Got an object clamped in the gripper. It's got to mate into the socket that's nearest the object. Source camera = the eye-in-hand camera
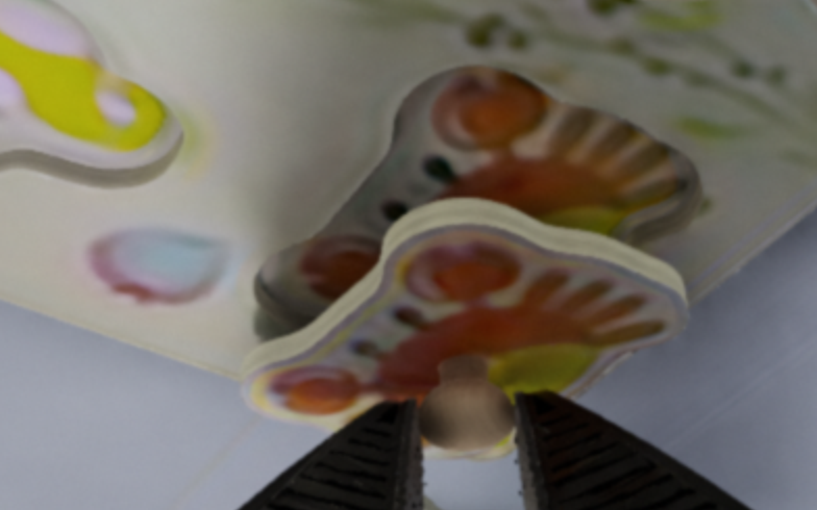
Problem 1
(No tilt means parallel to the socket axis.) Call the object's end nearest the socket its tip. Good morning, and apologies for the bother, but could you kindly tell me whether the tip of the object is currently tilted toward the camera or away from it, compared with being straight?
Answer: Toward
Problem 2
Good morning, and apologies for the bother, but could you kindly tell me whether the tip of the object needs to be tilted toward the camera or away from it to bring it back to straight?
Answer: Away
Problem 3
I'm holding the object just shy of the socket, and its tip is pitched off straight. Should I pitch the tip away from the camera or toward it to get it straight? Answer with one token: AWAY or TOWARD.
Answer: AWAY
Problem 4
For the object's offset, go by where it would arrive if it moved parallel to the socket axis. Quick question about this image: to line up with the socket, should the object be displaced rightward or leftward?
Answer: It should be displaced rightward.
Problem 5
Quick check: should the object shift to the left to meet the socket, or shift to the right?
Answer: It should shift to the right.
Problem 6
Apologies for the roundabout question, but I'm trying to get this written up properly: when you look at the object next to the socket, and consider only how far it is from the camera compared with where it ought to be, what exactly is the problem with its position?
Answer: It's too far from the camera
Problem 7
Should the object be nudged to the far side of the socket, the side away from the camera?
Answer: No
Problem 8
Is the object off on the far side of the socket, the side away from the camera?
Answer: Yes
